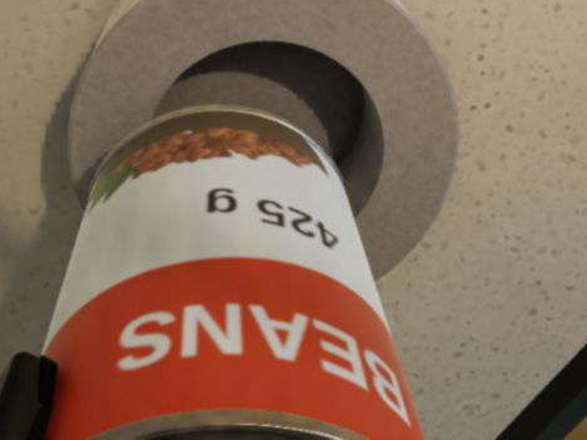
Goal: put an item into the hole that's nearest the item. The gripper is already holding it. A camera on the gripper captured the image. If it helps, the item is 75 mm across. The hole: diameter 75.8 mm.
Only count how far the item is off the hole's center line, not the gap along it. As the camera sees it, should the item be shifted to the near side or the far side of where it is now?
the near side
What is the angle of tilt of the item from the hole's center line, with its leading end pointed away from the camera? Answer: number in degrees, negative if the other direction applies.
-0.5
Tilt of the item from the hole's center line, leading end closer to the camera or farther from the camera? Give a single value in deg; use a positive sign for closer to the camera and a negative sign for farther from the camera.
0.5
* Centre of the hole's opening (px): (265, 156)
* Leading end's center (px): (219, 227)
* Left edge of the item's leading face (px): (85, 236)
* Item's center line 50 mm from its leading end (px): (220, 344)
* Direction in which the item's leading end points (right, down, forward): [-0.05, -0.41, 0.91]
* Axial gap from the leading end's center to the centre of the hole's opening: 33.4 mm
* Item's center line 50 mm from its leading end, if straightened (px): (218, 342)
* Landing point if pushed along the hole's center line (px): (219, 174)
